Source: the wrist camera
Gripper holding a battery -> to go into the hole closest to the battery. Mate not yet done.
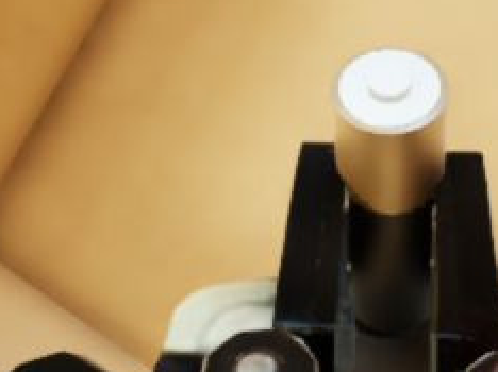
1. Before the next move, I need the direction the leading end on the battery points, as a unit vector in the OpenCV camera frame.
[0.08, 0.64, 0.76]
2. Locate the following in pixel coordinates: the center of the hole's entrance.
x=390, y=306
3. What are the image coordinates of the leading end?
x=391, y=292
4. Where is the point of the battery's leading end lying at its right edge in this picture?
x=437, y=292
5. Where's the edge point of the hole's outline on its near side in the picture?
x=390, y=338
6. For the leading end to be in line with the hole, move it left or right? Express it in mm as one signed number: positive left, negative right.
0.3
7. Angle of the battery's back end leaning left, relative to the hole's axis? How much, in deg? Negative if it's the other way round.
0
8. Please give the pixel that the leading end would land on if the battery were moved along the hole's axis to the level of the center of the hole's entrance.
x=392, y=307
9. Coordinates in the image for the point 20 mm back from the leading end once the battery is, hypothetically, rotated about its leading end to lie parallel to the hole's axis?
x=389, y=181
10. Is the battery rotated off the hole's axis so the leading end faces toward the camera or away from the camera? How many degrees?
away, 23°
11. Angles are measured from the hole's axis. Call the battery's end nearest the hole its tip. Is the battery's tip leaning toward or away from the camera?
It's leaning away from the camera.
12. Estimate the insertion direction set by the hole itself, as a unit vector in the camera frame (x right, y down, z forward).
[0.07, 0.89, 0.46]
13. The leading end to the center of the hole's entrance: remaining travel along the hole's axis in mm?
2.9 mm
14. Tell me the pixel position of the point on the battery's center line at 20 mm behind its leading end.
x=390, y=219
